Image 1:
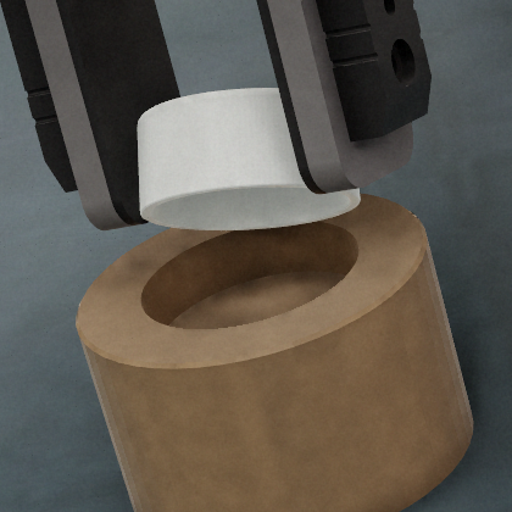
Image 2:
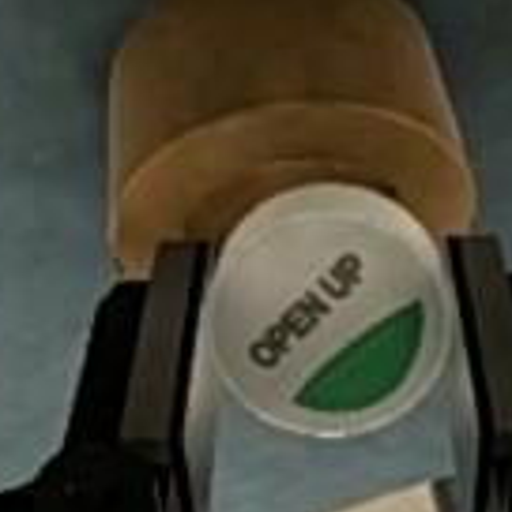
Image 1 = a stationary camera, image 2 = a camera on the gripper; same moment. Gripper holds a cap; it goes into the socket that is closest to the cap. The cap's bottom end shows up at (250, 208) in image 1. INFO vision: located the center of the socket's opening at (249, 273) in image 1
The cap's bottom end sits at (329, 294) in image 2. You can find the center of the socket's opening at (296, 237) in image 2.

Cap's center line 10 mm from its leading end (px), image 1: (246, 139)
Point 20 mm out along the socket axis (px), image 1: (214, 148)
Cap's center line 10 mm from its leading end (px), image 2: (328, 318)
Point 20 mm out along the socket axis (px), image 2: (315, 354)
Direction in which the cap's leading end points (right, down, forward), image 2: [-0.02, -0.03, 1.00]
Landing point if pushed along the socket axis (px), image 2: (319, 236)
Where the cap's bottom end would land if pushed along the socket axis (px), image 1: (268, 273)
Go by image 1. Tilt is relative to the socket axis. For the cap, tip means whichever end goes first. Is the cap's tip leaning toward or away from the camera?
It's leaning toward the camera.
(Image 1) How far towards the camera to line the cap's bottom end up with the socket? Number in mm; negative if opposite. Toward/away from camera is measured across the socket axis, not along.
-1.9
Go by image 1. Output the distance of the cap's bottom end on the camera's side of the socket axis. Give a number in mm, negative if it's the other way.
1.9
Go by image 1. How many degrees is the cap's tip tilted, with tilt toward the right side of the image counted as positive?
-12°
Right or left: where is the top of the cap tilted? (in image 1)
right
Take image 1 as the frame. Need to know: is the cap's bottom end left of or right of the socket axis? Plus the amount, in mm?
Right, 2.6 mm
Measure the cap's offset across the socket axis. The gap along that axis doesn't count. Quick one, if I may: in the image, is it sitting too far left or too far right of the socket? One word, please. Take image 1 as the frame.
right
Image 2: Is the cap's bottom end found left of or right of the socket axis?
Right
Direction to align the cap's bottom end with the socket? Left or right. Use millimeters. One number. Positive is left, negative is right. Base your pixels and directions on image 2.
3.2
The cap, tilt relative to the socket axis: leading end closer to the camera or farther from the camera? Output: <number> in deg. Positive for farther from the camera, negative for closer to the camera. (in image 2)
37
